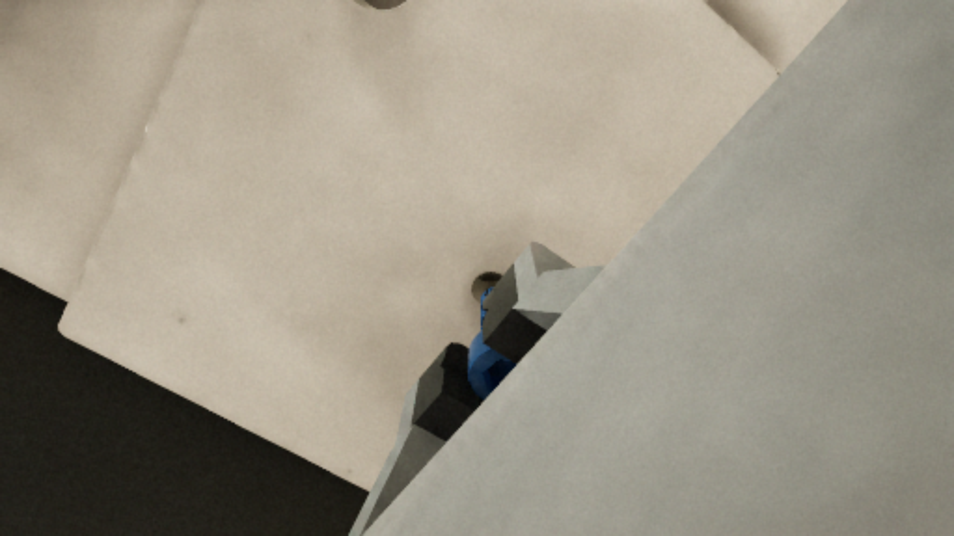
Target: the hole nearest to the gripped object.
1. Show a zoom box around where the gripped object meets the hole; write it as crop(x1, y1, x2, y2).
crop(380, 210, 570, 400)
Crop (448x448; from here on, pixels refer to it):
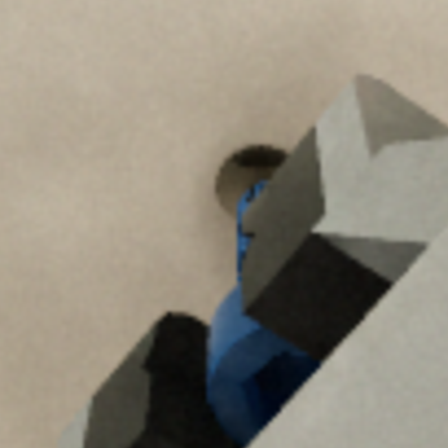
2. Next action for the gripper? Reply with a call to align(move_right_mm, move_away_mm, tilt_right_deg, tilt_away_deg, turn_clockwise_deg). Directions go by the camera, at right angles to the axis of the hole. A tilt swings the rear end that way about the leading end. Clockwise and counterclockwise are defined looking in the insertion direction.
align(-1.8, 2.2, -1, 0, 0)
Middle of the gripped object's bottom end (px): [280, 216]
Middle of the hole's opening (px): [260, 187]
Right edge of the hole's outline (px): [305, 185]
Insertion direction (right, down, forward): [0.01, -0.41, 0.91]
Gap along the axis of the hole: 11 mm
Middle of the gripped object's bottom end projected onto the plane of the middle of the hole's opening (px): [277, 167]
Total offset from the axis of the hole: 3 mm
